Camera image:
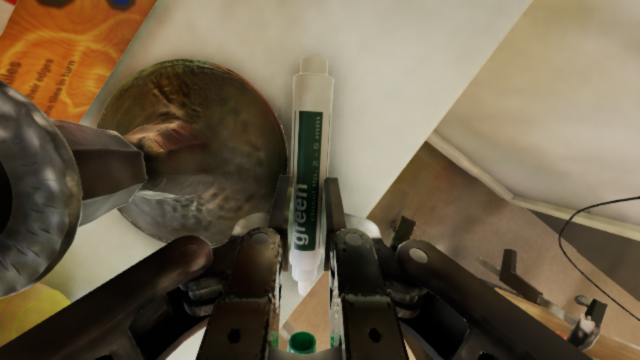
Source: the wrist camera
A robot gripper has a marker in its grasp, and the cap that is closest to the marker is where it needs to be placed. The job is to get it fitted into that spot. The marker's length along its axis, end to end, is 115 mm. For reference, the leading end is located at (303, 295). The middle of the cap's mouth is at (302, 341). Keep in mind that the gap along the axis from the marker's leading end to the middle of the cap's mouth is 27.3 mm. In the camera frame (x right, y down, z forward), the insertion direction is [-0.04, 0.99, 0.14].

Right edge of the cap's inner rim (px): (314, 341)
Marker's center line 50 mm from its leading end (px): (307, 206)
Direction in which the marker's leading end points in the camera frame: [-0.06, 0.97, 0.24]
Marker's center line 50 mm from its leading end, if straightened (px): (306, 203)
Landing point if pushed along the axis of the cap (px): (301, 341)
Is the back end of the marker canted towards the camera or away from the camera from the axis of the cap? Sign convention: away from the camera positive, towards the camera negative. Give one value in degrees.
-6
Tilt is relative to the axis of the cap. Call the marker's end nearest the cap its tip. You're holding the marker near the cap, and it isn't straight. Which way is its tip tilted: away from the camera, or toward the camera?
away
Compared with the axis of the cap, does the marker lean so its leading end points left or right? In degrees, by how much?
Left, 1°
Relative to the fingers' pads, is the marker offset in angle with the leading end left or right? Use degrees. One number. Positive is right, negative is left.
0
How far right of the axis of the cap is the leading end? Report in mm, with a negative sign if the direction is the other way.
0
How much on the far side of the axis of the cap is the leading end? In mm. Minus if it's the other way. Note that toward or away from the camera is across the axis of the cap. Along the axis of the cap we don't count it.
0
